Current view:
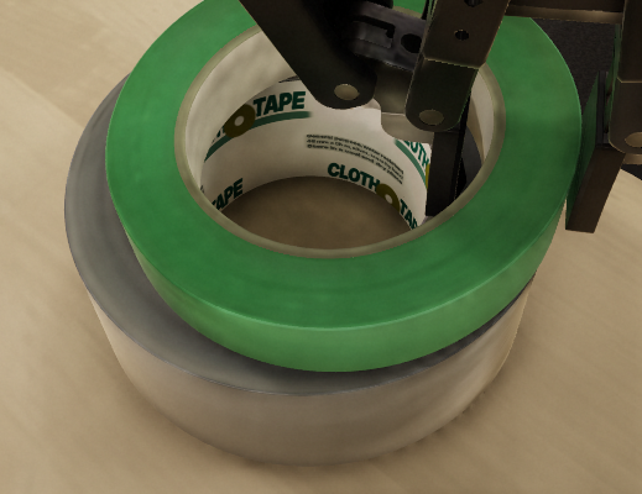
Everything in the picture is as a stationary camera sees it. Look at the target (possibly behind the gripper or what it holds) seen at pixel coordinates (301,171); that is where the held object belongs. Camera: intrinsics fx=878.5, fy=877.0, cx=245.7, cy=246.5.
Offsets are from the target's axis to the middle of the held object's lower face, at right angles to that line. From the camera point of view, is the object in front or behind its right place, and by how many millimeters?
In front, 8.0 mm

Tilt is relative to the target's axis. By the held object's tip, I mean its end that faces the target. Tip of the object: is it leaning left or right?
Right.

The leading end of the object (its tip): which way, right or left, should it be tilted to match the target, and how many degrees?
Left, 3°

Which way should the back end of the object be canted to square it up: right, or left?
It should be canted right.

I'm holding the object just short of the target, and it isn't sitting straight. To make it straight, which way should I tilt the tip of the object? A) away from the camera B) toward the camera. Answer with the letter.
B

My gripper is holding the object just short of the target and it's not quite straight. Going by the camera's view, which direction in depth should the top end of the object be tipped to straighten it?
Away from the camera

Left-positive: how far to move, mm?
9.8 mm
